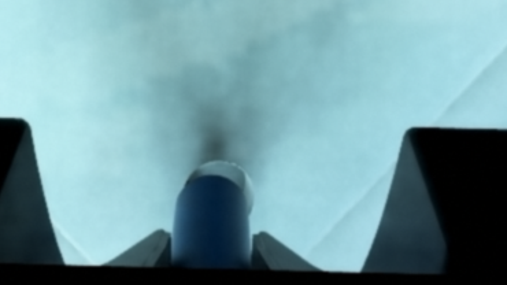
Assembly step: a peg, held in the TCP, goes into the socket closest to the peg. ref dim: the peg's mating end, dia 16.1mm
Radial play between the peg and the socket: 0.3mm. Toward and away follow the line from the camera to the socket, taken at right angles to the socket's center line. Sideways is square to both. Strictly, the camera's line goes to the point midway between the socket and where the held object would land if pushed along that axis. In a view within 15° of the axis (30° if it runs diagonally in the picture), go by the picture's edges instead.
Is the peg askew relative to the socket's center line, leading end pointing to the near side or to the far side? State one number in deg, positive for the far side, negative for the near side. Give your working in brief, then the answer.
Leading end at (211, 209)
20 mm back along its center line: (211, 252)
If it were straight, that would be at (222, 241)
The difference has a component of 5.4 px to the far side
At about 5.12 px/mm, that's 5.4 / 5.12 = 1.1 mm
Its rear end leans asin(1.1 / 20) = 3° that way, so its leading end points to the near side
Answer: -3
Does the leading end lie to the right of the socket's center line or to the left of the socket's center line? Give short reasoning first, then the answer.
Leading end at (211, 209), socket at (218, 197)
Gap along the axis ≈ 11.1 mm
Pushed straight in, it lands at (206, 194)
Its miss has a component of 10.1 px left
Scale that way ≈ 4.32 px/mm
Offset = 10.1 / 4.32 = 2.3 mm
Answer: Left
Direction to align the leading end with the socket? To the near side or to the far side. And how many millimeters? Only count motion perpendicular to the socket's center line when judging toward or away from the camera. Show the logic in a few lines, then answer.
Leading end at (211, 209), socket at (218, 197)
Gap along the axis ≈ 11.1 mm
Pushed straight in, it lands at (206, 194)
Its miss has a component of 7.2 px to the near side
Scale that way ≈ 4.31 px/mm
Offset = 7.2 / 4.31 = 1.7 mm
Answer: Far side, 1.7 mm
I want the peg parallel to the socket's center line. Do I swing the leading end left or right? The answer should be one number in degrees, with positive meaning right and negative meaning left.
-8
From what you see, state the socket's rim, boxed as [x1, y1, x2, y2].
[182, 161, 253, 234]
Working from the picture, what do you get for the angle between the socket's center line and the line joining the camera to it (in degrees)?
18 degrees
